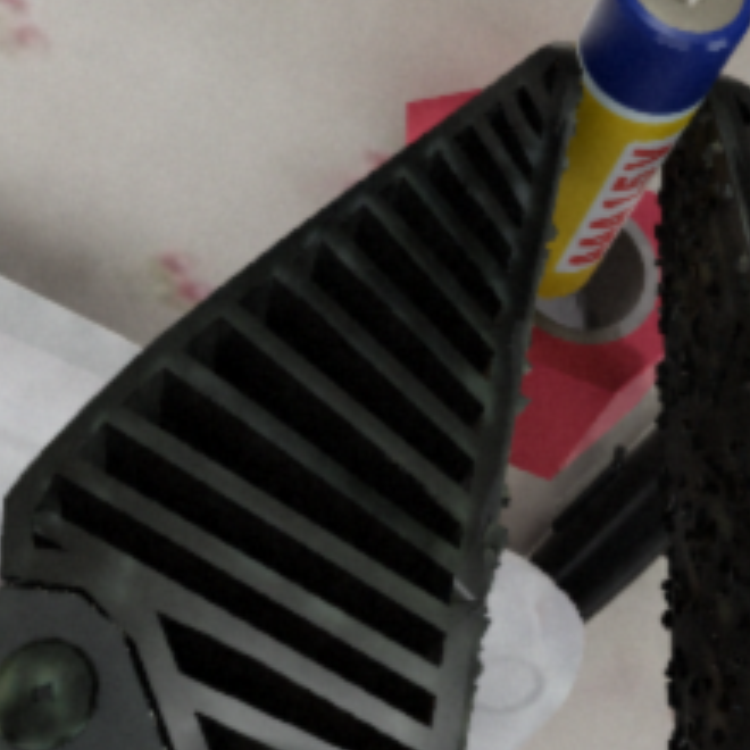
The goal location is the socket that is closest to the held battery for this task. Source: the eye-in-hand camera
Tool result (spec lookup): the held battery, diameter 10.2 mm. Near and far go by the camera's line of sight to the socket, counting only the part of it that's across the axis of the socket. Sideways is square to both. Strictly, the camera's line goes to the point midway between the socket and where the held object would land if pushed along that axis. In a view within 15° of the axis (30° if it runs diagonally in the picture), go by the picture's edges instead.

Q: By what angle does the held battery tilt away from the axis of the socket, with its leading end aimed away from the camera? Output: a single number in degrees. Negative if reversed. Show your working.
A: Leading end at [540, 249]
30 mm back along its center line: [631, 83]
If it were straight, that would be at [644, 63]
The difference has a component of 22.8 px nearer to the camera
At about 10.31 px/mm, that's 22.8 / 10.31 = 2.2 mm
Its back end leans asin(2.2 / 30) = 4° that way, so its leading end points further from the camera
=> +4
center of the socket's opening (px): [579, 265]
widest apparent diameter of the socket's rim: 138 px
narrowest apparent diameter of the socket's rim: 117 px
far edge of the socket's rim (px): [608, 216]
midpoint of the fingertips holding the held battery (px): [614, 85]
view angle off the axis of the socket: 32 deg
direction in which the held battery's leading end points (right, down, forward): [-0.22, 0.53, 0.82]
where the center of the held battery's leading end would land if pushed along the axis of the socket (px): [533, 261]
